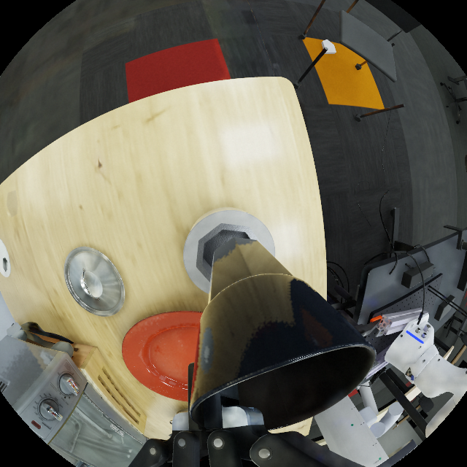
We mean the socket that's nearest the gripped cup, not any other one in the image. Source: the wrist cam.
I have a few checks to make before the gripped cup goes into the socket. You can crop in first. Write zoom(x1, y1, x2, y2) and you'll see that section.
zoom(130, 130, 420, 420)
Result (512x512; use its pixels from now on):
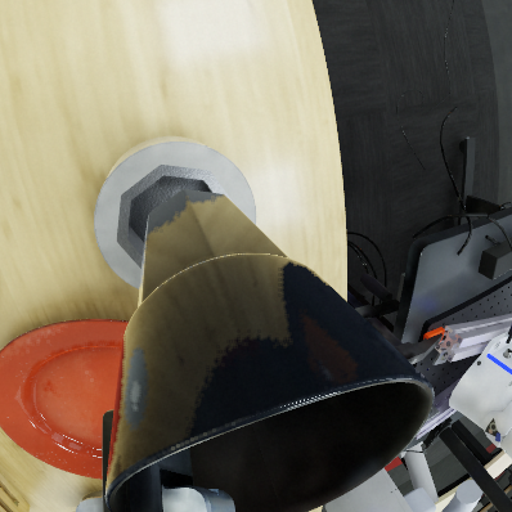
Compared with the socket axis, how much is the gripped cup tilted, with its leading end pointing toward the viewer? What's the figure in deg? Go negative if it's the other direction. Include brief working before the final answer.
If it were straight, the gripped cup would be seen about 23° from end-on
It's seen about 28° from end-on
Its rear end leans 28 - 23 = 5° away from the viewer, so its leading end points toward the viewer
=> 5
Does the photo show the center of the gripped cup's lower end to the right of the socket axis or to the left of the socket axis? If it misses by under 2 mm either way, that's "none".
right
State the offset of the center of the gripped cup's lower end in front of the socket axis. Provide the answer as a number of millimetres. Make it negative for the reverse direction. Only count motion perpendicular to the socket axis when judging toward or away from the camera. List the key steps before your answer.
Leading end at [194, 237], socket at [177, 224]
Gap along the axis ≈ 37.6 mm
Pushed straight in, it lands at [185, 215]
Its miss has a component of 5.8 px toward the viewer
Scale that way ≈ 1.51 px/mm
Offset = 5.8 / 1.51 = 3.8 mm
=> 3.8
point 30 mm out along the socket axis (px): [183, 242]
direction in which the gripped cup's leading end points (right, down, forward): [-0.12, -0.30, 0.95]
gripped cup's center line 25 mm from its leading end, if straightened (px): [203, 256]
